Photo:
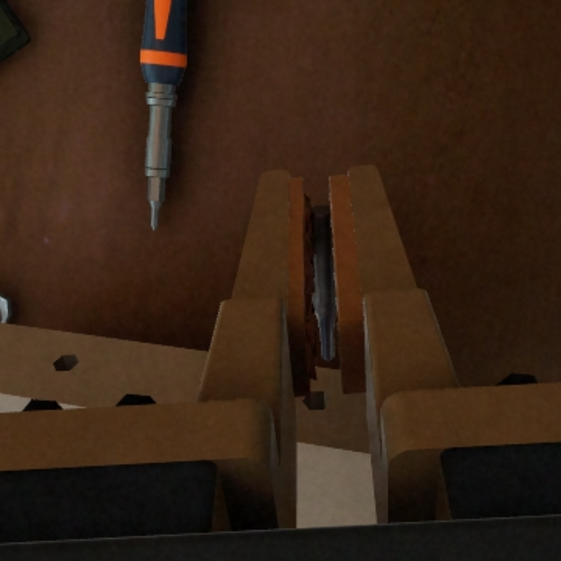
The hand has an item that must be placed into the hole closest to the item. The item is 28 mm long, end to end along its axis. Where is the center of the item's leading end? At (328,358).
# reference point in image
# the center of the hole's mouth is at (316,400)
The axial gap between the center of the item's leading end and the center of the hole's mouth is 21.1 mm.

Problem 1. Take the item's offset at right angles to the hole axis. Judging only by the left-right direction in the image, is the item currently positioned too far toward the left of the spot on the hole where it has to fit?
No
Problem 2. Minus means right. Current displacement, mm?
-2.7 mm
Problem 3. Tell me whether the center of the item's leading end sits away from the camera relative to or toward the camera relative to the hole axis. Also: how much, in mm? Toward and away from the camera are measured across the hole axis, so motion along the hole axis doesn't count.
toward, 10.1 mm
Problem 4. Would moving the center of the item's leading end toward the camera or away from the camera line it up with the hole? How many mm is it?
away, 10.1 mm
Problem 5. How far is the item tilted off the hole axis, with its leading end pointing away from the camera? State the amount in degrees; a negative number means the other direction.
-8
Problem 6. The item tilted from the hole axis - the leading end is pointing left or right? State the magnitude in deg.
left, 1 degree
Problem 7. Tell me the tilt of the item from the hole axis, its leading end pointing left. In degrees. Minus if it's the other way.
1
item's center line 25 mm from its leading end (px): (322,227)
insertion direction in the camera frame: [0.06, 0.79, 0.62]
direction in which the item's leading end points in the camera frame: [0.04, 0.87, 0.50]
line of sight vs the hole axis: 43 degrees
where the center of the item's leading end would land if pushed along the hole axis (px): (333,438)
